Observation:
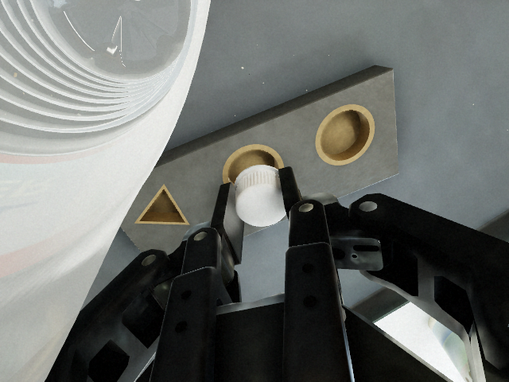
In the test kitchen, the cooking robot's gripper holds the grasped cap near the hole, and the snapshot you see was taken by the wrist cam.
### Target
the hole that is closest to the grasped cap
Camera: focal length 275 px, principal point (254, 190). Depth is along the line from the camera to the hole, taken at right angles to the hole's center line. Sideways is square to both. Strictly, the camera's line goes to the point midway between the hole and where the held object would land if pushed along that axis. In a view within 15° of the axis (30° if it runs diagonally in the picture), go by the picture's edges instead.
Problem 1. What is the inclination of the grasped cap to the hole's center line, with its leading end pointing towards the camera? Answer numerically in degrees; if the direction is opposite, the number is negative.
1.8
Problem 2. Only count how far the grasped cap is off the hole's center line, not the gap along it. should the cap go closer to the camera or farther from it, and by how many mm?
farther from the camera, 1 mm
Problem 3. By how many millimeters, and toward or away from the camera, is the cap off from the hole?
1 mm toward the camera.
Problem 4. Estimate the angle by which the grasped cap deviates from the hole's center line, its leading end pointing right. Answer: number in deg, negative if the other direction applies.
11.1
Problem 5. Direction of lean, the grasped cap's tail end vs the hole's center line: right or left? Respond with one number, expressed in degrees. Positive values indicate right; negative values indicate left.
-11.1
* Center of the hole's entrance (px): (253, 174)
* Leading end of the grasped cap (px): (260, 187)
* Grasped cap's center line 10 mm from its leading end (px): (261, 199)
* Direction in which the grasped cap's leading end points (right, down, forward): [-0.03, -0.59, 0.81]
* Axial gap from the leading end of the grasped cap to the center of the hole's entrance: 1.8 cm
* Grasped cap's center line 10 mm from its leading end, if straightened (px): (265, 197)
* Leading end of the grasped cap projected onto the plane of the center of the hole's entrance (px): (253, 171)
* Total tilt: 11.2 degrees
